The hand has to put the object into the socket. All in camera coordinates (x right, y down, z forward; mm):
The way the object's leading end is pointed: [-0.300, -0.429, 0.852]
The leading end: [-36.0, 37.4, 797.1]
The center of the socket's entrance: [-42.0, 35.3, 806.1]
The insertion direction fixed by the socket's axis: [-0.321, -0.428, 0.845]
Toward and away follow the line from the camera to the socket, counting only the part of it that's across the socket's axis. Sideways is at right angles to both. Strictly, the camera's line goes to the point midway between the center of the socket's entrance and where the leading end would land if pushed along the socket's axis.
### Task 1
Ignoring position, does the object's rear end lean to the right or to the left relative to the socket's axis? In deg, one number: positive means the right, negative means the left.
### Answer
-1.1
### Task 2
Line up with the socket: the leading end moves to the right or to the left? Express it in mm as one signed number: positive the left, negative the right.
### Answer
3.5
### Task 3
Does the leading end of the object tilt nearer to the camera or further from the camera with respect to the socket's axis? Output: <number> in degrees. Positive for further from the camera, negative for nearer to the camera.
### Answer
0.7
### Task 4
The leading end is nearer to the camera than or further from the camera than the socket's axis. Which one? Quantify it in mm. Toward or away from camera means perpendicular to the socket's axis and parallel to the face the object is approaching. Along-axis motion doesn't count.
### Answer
0.8 mm nearer
